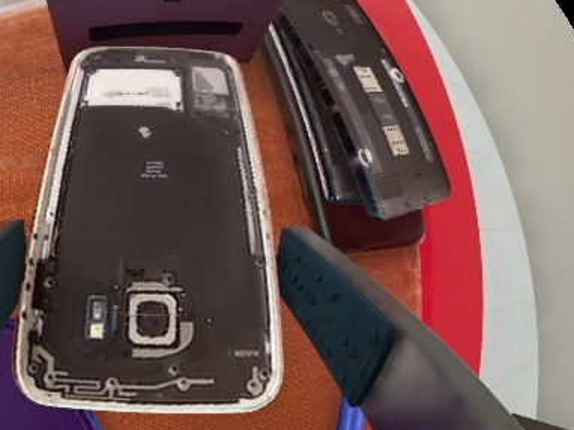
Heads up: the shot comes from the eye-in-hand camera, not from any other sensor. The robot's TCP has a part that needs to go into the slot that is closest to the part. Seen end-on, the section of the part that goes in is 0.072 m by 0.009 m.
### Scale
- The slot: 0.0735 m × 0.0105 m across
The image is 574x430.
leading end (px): (156, 54)
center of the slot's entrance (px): (167, 28)
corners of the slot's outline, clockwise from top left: (87, 28), (244, 22), (238, 35), (89, 42)
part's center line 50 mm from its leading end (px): (155, 130)
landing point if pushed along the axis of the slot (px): (151, 29)
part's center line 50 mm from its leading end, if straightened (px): (176, 151)

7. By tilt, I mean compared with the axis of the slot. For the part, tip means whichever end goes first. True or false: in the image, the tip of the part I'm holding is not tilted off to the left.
True

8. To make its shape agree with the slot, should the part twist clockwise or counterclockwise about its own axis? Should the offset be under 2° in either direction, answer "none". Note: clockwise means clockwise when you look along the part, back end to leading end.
none

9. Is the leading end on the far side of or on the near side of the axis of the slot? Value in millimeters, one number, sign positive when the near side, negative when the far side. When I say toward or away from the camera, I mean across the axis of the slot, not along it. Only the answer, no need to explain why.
1.5

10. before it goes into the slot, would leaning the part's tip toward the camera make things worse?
no

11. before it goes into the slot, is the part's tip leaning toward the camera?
no
